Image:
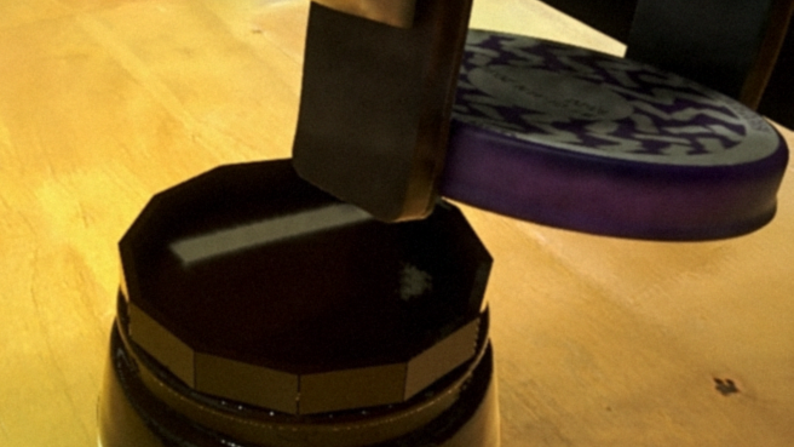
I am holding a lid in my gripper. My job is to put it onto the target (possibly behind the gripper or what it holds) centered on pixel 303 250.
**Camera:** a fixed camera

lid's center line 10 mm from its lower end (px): [551, 83]
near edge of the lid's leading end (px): [557, 231]
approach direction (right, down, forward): [0.03, 0.84, 0.54]
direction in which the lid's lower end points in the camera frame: [-0.14, 0.92, 0.38]
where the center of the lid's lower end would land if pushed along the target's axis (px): [515, 258]

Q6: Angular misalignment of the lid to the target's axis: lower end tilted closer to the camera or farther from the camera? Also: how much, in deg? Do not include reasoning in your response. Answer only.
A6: closer, 12°

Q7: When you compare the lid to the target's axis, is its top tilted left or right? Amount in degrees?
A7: right, 7°
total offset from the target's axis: 34 mm
